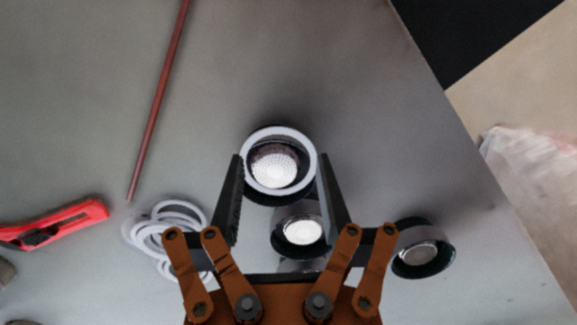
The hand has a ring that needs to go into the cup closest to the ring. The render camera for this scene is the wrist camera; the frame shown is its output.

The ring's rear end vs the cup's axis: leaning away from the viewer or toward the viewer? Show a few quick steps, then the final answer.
Leading end at x=278, y=162
10 mm back along its center line: x=278, y=169
If it were straight, that would be at x=278, y=170
The difference has a component of 0.8 px toward the viewer
At about 1.13 px/mm, that's 0.8 / 1.13 = 0.7 mm
Its rear end leans asin(0.7 / 10) = 4° that way, so its leading end points away from the viewer
Answer: Toward

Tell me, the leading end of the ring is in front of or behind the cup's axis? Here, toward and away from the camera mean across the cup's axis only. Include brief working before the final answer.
Leading end at x=278, y=162, cup at x=275, y=176
Gap along the axis ≈ 4.9 mm
Pushed straight in, it lands at x=278, y=159
Its miss has a component of 17.4 px toward the viewer
Scale that way ≈ 1.04 px/mm
Offset = 17.4 / 1.04 = 16.7 mm
Answer: In front

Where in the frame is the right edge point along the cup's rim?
x=315, y=176

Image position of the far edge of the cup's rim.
x=275, y=206

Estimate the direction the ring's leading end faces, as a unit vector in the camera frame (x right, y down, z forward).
[-0.02, -0.50, 0.87]

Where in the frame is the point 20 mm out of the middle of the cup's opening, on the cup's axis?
x=275, y=192

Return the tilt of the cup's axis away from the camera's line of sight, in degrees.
37
